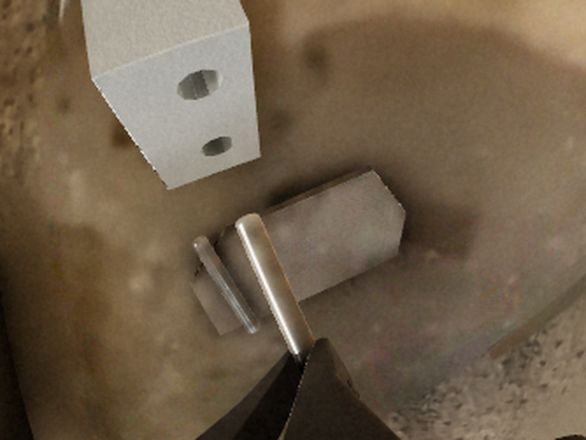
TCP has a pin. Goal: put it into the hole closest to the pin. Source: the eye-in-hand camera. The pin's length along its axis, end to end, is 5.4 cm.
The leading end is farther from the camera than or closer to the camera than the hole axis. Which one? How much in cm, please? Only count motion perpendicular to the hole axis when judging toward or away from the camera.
0.17 cm farther

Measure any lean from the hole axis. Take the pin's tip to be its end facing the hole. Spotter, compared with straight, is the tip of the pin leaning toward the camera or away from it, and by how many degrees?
Toward the camera, 7°

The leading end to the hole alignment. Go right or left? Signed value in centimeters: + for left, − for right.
0.06

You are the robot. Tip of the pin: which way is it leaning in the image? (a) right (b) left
b

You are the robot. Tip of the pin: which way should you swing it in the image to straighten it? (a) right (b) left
a
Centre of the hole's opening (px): (218, 146)
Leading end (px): (245, 216)
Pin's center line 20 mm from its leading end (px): (274, 282)
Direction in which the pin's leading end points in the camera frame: [-0.40, -0.91, 0.10]
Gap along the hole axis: 2.28 cm
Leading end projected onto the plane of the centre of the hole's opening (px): (220, 148)
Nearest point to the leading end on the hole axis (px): (243, 215)
